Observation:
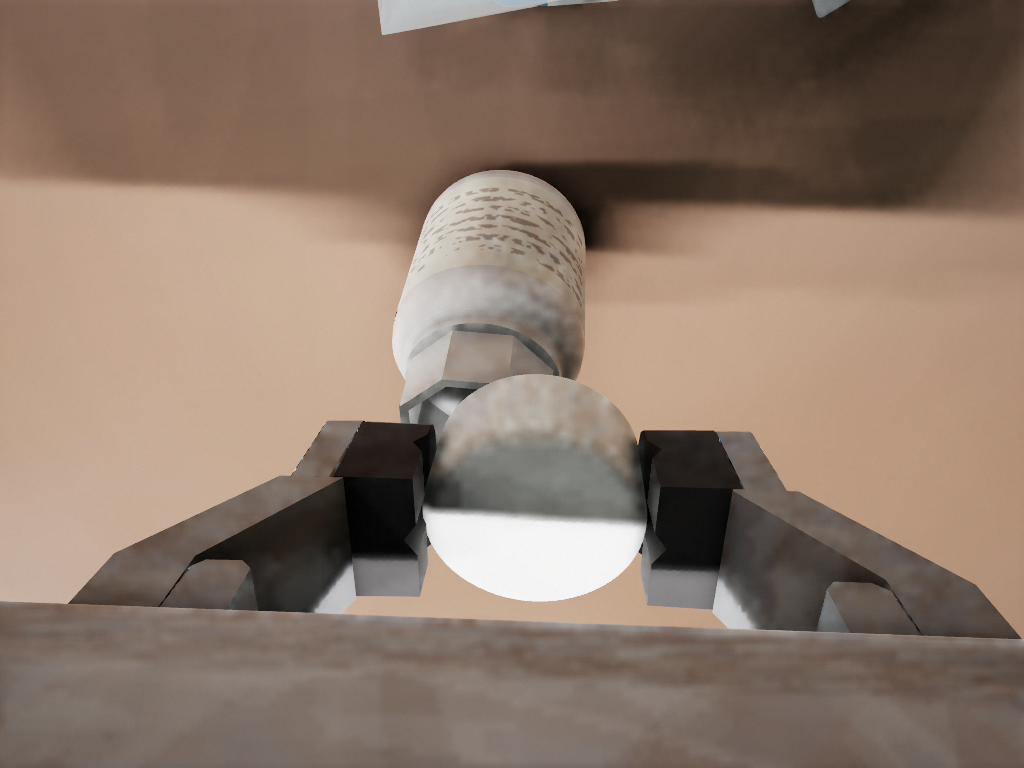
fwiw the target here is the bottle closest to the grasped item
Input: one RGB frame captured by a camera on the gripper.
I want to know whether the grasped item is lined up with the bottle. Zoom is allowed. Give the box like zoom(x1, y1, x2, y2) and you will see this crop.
zoom(320, 140, 850, 670)
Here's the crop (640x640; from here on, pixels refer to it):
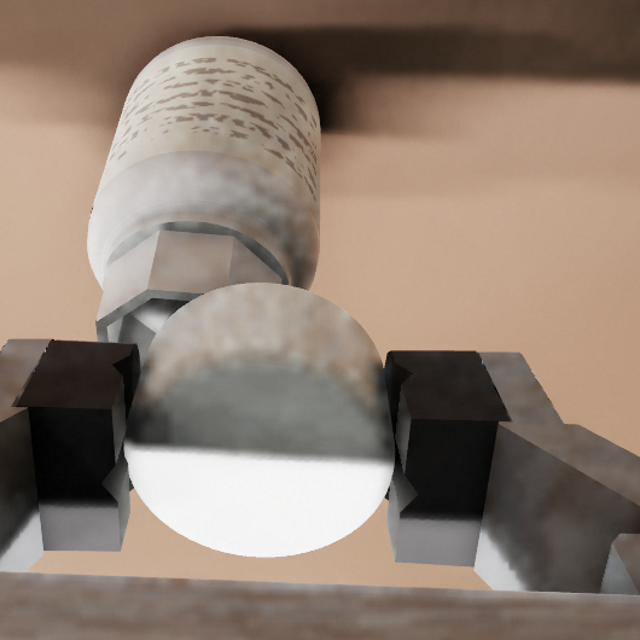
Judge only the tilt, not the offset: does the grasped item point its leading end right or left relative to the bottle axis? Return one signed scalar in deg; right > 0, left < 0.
1
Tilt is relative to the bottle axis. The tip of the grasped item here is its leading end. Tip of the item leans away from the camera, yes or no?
Yes
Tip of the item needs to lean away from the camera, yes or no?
No
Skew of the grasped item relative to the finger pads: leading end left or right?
Right
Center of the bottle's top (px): (186, 355)
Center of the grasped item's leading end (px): (263, 386)
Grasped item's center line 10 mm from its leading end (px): (259, 439)
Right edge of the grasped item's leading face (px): (383, 401)
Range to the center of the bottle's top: 10.4 cm
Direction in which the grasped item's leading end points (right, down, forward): [0.08, -0.50, 0.86]
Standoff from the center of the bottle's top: 4 mm
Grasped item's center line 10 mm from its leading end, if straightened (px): (258, 455)
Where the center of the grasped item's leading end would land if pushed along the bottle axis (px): (264, 360)
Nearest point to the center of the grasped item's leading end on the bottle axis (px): (182, 380)
